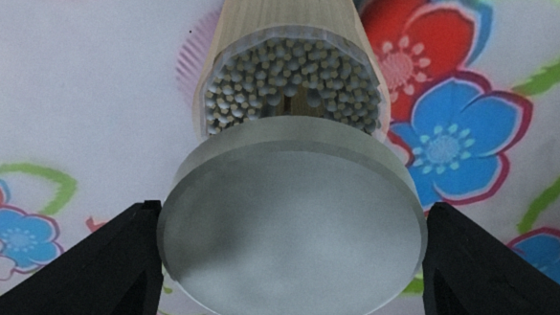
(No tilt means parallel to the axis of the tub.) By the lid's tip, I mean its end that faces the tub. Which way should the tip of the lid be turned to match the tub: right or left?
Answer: Left

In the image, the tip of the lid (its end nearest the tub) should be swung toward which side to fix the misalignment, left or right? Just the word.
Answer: left

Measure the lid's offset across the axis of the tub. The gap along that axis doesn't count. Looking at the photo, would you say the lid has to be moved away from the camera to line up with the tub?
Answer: No

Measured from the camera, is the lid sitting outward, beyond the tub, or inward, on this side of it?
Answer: Outward
